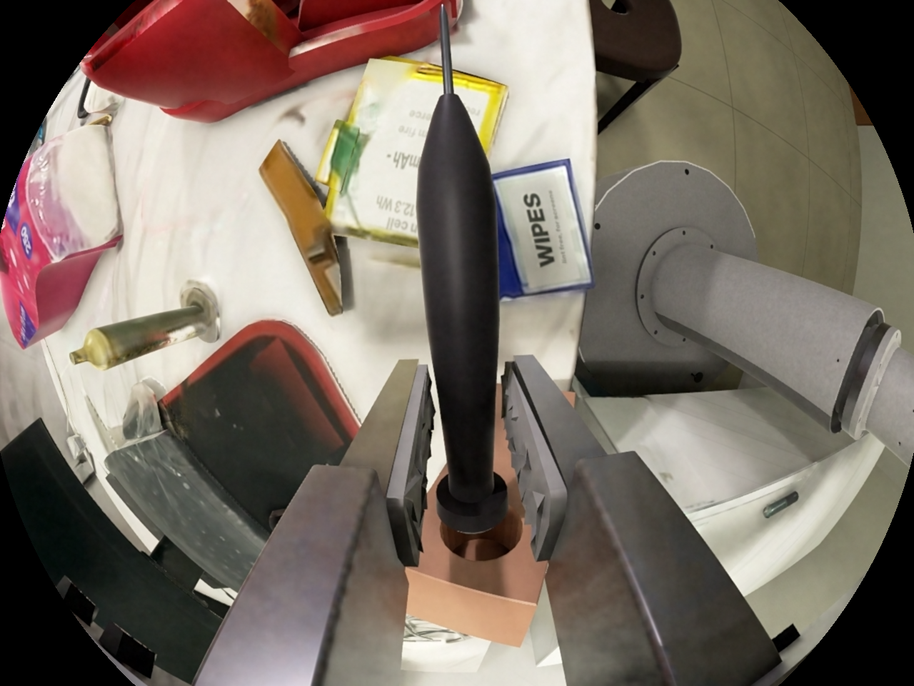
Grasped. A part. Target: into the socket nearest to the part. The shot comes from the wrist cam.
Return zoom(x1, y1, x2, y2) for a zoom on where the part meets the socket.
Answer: zoom(270, 256, 700, 686)
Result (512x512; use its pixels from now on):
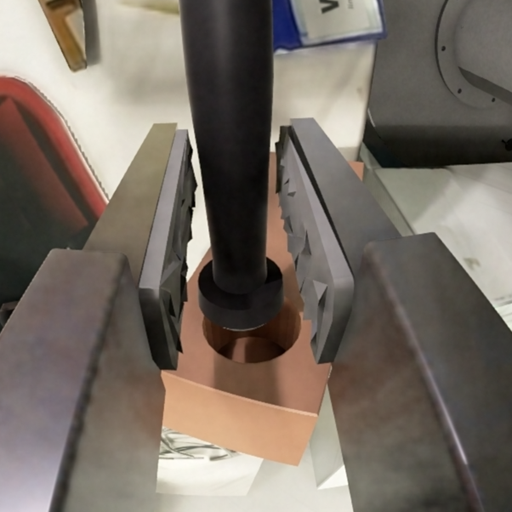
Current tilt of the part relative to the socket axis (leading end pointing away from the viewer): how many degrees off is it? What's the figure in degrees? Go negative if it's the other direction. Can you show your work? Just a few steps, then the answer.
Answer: Leading end at (241, 303)
50 mm back along its center line: (229, 88)
If it were straight, that would be at (234, 90)
The difference has a component of 2.6 px away from the viewer
At about 2.07 px/mm, that's 2.6 / 2.07 = 1.3 mm
Its back end leans asin(1.3 / 50) = 1° that way, so its leading end points toward the viewer
Final answer: -1
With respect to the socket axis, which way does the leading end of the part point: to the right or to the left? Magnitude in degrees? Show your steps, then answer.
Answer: Leading end at (241, 303)
50 mm back along its center line: (229, 88)
If it were straight, that would be at (234, 90)
The difference has a component of 4.5 px to the left
At about 6.33 px/mm, that's 4.5 / 6.33 = 0.7 mm
Its back end leans asin(0.7 / 50) = 1° that way, so its leading end points to the right
Final answer: 1 degree right
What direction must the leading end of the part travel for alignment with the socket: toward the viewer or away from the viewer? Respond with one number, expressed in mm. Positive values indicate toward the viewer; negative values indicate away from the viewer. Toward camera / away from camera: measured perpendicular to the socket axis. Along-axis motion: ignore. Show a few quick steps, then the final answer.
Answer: Leading end at (241, 303), socket at (251, 322)
Gap along the axis ≈ 8.6 mm
Pushed straight in, it lands at (242, 325)
Its miss has a component of 2.3 px toward the viewer
Scale that way ≈ 3.21 px/mm
Offset = 2.3 / 3.21 = 0.7 mm
Final answer: -0.7
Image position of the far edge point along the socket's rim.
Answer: (250, 287)
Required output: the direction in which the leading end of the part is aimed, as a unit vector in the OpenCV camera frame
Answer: [0.06, 0.94, 0.33]
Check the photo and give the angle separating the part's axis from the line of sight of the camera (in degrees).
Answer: 41
